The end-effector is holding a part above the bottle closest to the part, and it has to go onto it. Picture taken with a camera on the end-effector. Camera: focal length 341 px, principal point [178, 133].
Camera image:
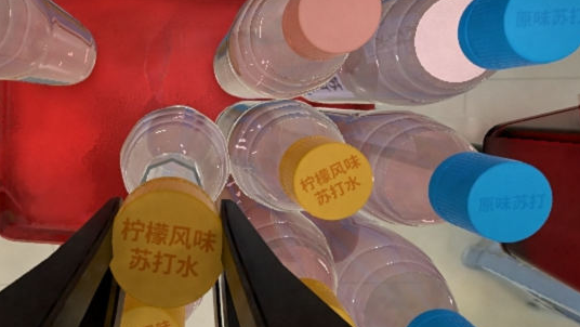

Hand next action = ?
Tilt the part's rear end 5° farther from the camera, pivoting on its leading end. Shift the part 3.5 mm closer to the camera. Then slide it straight on.
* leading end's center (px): [168, 227]
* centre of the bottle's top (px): [171, 191]
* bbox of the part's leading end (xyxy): [117, 176, 220, 279]
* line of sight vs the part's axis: 16°
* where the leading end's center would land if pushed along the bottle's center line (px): [172, 200]
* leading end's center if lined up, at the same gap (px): [167, 216]
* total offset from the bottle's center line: 3.6 mm
